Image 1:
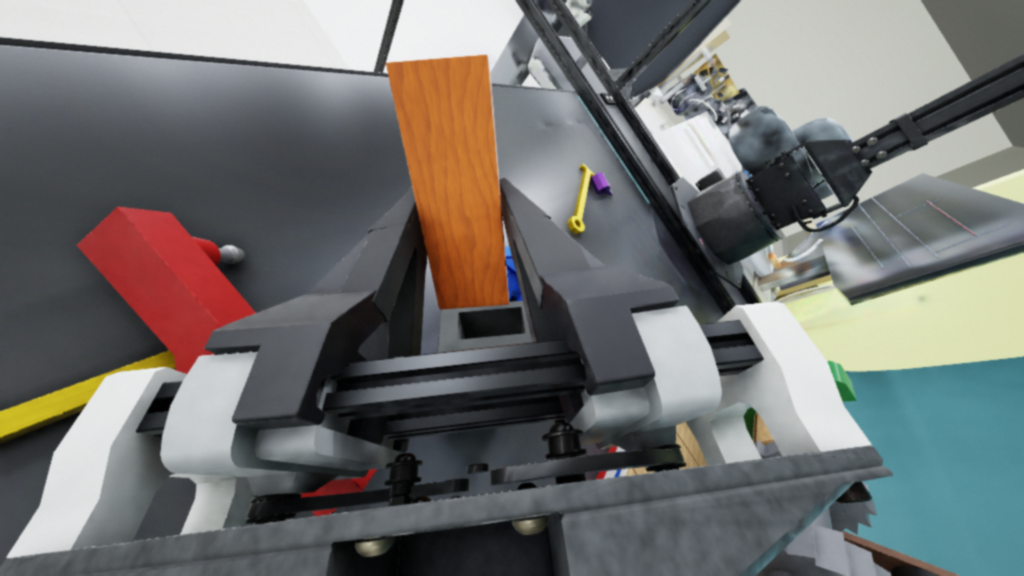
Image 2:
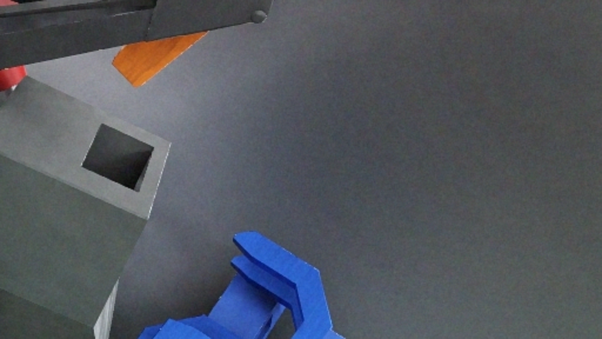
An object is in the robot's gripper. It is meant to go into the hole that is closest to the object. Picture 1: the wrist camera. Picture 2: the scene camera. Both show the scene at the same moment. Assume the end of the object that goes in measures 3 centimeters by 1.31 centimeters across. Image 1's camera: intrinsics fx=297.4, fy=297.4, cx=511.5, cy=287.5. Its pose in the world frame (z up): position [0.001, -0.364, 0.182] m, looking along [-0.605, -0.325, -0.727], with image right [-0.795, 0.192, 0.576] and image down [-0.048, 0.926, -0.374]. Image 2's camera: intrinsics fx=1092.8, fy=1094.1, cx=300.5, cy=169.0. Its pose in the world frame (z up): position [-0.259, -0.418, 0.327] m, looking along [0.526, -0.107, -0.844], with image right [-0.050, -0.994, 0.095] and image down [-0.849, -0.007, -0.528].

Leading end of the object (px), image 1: (475, 302)
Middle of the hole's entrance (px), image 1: (490, 322)
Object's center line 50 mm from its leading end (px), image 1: (458, 184)
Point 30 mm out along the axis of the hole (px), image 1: (485, 282)
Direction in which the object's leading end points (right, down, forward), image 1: [0.07, 0.90, 0.42]
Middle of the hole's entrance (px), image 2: (119, 156)
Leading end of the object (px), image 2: (132, 62)
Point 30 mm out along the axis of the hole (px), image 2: (161, 68)
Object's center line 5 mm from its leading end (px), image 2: (144, 51)
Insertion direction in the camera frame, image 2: [-0.45, 0.82, 0.35]
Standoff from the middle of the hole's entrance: 26 mm
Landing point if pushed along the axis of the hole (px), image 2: (97, 138)
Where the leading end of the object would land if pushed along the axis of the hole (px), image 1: (481, 336)

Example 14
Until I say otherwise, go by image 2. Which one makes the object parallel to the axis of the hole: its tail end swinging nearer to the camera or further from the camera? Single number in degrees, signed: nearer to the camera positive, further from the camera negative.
0.9

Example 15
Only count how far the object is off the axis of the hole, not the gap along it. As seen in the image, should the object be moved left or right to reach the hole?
Right

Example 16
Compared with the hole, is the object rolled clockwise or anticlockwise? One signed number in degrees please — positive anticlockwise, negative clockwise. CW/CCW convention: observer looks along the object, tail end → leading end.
-3.0

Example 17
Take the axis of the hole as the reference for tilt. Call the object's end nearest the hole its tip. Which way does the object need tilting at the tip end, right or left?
Right

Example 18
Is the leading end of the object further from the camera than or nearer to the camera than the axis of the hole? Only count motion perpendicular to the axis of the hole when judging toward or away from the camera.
Further

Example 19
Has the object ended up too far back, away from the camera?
Yes

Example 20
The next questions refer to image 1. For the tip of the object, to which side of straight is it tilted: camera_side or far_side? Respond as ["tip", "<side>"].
["tip", "camera_side"]

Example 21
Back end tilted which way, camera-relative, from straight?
Away from the camera.
